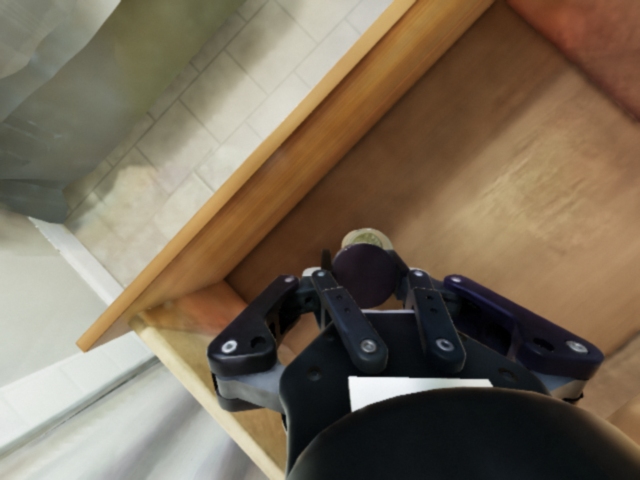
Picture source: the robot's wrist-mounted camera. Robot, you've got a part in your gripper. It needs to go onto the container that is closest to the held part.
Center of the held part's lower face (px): (360, 272)
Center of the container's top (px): (369, 253)
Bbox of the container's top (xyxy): [345, 229, 393, 276]
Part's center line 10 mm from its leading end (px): (363, 276)
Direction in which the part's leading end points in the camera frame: [0.01, -0.05, 1.00]
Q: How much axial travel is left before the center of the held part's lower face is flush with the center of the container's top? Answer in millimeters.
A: Unclear when looking along the axis: roughly 9 to 28 mm. A look from the side would settle it.
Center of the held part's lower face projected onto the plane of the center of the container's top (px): (357, 267)
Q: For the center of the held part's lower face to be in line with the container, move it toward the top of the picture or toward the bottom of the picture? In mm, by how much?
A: Up, 12.0 mm
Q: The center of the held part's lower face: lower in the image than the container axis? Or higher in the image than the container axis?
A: Lower
